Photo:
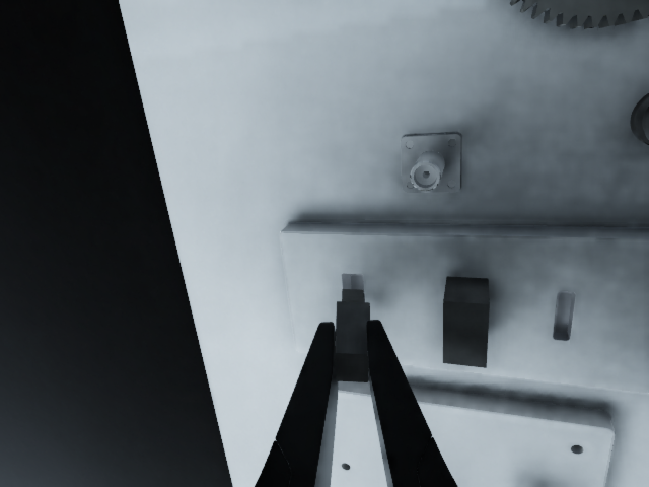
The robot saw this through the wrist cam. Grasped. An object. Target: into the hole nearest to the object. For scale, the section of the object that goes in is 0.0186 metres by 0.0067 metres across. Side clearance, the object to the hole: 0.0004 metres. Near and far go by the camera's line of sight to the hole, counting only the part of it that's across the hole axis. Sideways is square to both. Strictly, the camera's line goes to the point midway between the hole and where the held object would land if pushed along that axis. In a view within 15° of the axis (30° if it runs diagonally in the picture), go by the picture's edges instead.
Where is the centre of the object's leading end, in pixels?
[351, 313]
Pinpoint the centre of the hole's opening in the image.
[354, 299]
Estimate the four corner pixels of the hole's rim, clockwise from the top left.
[341, 273], [363, 274], [366, 324], [345, 323]
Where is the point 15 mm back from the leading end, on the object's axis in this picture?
[351, 343]
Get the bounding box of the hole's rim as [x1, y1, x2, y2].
[341, 273, 366, 324]
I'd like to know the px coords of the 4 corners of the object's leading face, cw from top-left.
[342, 288], [363, 289], [360, 337], [340, 336]
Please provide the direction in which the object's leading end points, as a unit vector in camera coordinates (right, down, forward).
[0.05, -0.43, 0.90]
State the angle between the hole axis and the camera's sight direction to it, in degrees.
33.0
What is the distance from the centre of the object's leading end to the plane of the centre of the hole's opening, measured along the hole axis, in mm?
9.6
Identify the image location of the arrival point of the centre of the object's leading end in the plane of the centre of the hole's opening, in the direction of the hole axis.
[358, 299]
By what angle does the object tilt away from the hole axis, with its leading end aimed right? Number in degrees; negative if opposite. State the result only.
-14.6
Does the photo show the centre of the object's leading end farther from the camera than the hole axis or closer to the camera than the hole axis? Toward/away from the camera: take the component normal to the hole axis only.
closer
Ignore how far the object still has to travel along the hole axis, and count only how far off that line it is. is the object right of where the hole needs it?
yes
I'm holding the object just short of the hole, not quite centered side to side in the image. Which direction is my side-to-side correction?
Leftward.
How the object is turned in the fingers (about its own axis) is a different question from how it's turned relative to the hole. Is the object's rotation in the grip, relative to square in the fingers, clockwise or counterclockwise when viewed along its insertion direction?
Clockwise
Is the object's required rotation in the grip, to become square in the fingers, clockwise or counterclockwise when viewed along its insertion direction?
Counterclockwise
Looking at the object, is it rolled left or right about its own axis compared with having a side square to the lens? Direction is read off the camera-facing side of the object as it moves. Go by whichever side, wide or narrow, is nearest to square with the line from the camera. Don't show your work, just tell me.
right
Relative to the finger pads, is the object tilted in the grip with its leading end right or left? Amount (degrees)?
0.1 degrees right
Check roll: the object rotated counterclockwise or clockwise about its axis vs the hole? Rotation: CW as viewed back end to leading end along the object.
clockwise
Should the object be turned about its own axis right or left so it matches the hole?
left
